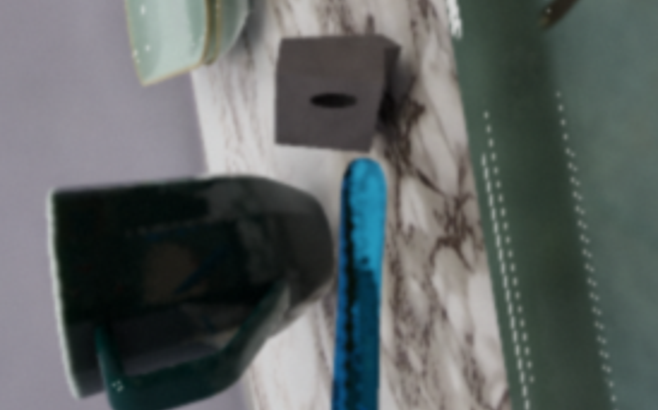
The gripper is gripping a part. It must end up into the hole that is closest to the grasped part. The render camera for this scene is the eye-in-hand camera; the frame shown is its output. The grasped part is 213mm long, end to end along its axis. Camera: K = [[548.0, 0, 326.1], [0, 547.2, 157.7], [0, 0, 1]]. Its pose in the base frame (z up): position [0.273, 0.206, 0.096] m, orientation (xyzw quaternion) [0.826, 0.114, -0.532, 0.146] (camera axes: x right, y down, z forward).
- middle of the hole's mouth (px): (333, 100)
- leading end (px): (364, 159)
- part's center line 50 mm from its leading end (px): (363, 313)
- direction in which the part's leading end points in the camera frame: [0.06, -0.65, 0.76]
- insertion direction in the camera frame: [0.05, -0.76, 0.65]
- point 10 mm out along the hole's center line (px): (332, 124)
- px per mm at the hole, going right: 3.2
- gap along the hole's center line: 24.1 mm
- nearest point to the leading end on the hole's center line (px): (330, 160)

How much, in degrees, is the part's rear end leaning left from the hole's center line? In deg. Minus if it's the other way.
0.2

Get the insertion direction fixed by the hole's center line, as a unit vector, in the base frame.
[-0.79, 0.47, -0.39]

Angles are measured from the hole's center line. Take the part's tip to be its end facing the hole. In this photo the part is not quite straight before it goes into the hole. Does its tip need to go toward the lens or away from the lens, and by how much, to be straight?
Toward the lens, 8.7°

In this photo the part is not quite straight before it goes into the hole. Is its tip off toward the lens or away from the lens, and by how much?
Away from the lens, 8.7°

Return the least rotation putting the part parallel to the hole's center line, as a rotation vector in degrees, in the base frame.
[4, 0, -8]

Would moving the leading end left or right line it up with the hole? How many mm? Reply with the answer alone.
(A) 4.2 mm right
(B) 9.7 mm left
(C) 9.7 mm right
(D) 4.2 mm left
B

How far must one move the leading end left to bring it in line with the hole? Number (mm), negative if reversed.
9.7
